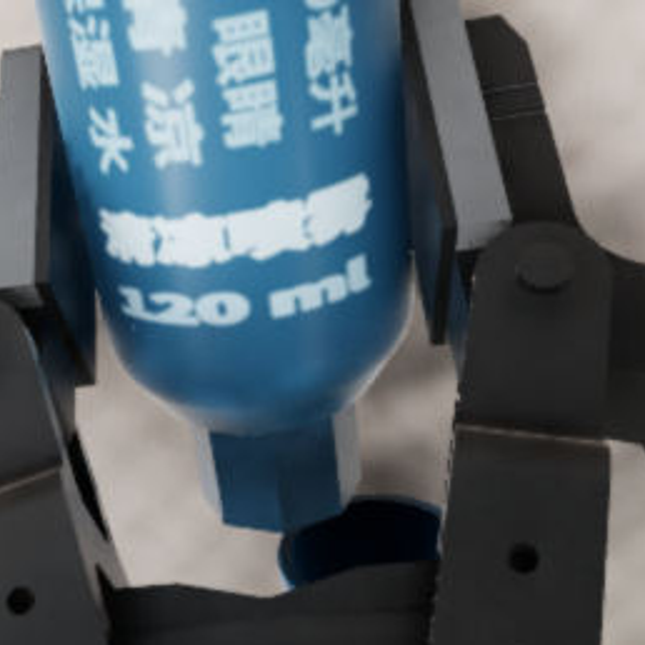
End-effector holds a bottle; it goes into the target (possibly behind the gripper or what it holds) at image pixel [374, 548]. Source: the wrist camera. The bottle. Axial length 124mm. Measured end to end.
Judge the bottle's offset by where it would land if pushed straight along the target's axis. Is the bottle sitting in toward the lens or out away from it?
out

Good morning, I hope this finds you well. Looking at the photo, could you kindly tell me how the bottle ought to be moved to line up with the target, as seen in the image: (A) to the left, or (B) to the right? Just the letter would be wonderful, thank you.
B

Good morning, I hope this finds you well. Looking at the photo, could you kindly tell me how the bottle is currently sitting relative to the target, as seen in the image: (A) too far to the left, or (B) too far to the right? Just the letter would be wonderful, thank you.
A
